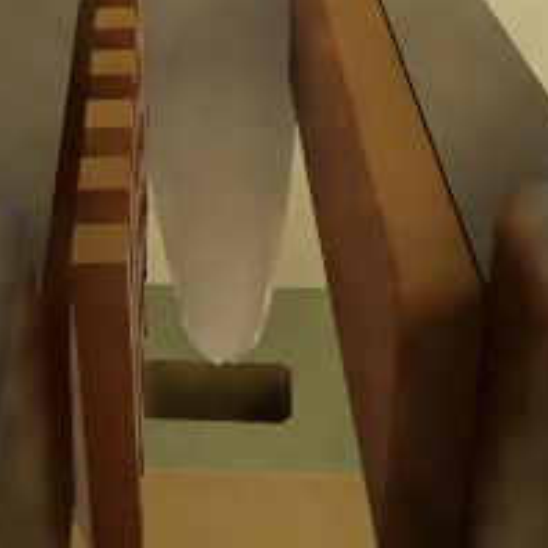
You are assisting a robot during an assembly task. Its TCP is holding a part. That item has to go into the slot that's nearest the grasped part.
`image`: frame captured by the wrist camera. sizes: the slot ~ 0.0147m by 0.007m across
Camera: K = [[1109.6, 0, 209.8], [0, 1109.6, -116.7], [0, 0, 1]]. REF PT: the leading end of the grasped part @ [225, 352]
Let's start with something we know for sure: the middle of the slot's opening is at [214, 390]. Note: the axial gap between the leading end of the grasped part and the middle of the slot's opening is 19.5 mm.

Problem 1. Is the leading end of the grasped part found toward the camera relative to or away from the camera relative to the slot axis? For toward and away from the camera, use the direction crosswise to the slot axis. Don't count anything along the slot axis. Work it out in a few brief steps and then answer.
Leading end at [225, 352], slot at [214, 390]
Gap along the axis ≈ 19.5 mm
Pushed straight in, it lands at [230, 531]
Its miss has a component of 141.4 px toward the camera
Scale that way ≈ 9.72 px/mm
Offset = 141.4 / 9.72 = 14.5 mm
Answer: Toward
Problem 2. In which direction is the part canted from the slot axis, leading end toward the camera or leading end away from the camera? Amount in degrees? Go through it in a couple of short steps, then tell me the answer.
If it were straight, the part would be seen about 44° from end-on
It's seen about 49° from end-on
Its rear end leans 49 - 44 = 5° away from the camera, so its leading end points toward the camera
Answer: Toward, 5°
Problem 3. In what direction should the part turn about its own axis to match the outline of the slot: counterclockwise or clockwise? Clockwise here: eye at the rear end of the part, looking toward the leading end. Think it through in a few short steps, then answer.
Across its leading end, its midline runs from [195, 354] to [254, 350]
Matched to the slot, that would run from [195, 351] to [254, 353]
So it's rolled about 8° counterclockwise
Answer: Clockwise
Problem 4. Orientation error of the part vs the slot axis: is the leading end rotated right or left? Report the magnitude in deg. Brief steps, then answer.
Leading end at [225, 352]
20 mm back along its center line: [218, 118]
If it were straight, that would be at [218, 131]
The difference has a component of 0.1 px right
At about 14.36 px/mm, that's 0.1 / 14.36 = 0.0 mm
Its rear end leans asin(0.0 / 20) = 0° that way
Answer: 0°
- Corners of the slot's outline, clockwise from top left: [141, 359], [291, 363], [292, 423], [132, 418]
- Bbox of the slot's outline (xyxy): [132, 359, 292, 423]
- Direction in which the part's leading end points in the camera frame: [0.03, 0.95, 0.30]
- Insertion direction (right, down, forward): [0.03, 0.92, 0.38]
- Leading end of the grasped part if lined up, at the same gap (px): [208, 224]
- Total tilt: 5°
